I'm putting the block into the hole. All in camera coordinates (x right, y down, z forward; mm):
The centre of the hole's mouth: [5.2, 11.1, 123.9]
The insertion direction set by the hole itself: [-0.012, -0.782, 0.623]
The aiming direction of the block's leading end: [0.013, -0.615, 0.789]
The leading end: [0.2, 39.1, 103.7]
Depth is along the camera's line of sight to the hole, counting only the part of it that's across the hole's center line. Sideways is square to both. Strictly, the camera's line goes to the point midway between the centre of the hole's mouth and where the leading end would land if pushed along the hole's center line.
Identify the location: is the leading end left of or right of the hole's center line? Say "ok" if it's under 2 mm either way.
left
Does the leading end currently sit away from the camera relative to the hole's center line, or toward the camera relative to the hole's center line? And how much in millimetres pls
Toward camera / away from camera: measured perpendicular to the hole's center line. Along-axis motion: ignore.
away, 1.5 mm
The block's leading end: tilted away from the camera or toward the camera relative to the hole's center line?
away
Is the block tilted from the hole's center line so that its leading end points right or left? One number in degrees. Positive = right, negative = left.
1
